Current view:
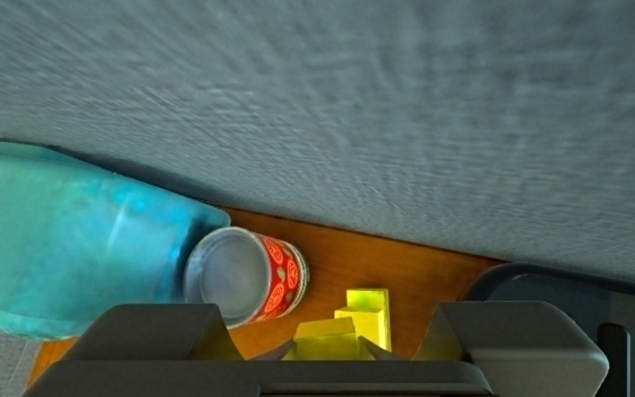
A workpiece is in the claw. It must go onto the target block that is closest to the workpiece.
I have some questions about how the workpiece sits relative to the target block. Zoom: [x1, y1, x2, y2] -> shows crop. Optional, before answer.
[260, 257, 400, 397]
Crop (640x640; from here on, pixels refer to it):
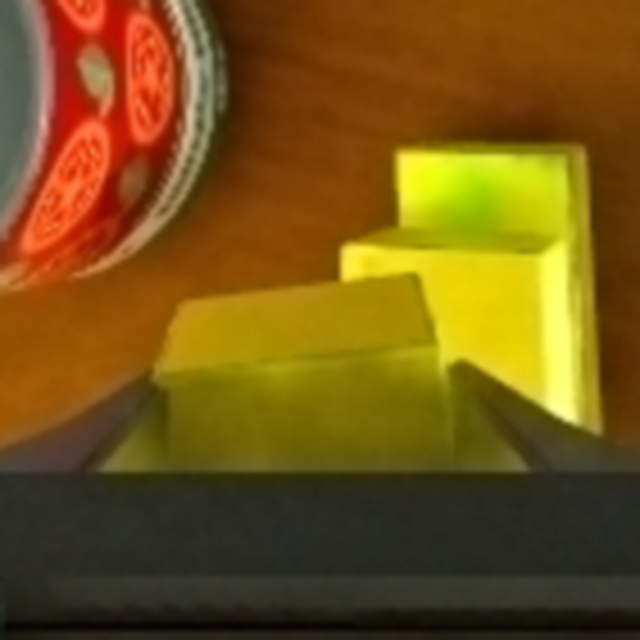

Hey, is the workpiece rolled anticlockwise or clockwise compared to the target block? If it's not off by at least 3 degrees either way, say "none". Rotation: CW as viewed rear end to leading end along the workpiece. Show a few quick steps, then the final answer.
Across its leading end, its midline runs from (190, 424) to (440, 396)
Matched to the target block, that would run from (189, 411) to (441, 409)
So it's rolled about 6° anticlockwise
Answer: anticlockwise

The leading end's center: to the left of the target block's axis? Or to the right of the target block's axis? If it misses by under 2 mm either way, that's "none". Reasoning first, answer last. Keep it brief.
Leading end at (315, 410), target block at (443, 367)
Gap along the axis ≈ 30.1 mm
Pushed straight on, it lands at (373, 365)
Its miss has a component of 70.5 px to the left
Scale that way ≈ 7.15 px/mm
Offset = 70.5 / 7.15 = 9.9 mm
Answer: left

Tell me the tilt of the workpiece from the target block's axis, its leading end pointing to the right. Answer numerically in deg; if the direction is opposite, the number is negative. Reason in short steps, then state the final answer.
Leading end at (315, 410)
10 mm back along its center line: (315, 441)
If it were straight, that would be at (291, 429)
The difference has a component of 23.1 px to the right
At about 8.66 px/mm, that's 23.1 / 8.66 = 2.7 mm
Its rear end leans asin(2.7 / 10) = 16° that way, so its leading end points to the left
Answer: -16

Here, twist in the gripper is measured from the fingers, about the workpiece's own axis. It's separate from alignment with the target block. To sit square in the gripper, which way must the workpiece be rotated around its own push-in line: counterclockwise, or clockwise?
It must be rotated clockwise, by 6 degrees.

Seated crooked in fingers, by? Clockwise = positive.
-6°

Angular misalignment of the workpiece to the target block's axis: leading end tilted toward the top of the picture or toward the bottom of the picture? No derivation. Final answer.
up
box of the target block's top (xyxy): [339, 242, 557, 504]
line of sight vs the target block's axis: 14 degrees
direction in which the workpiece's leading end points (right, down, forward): [0.04, 0.15, 0.99]
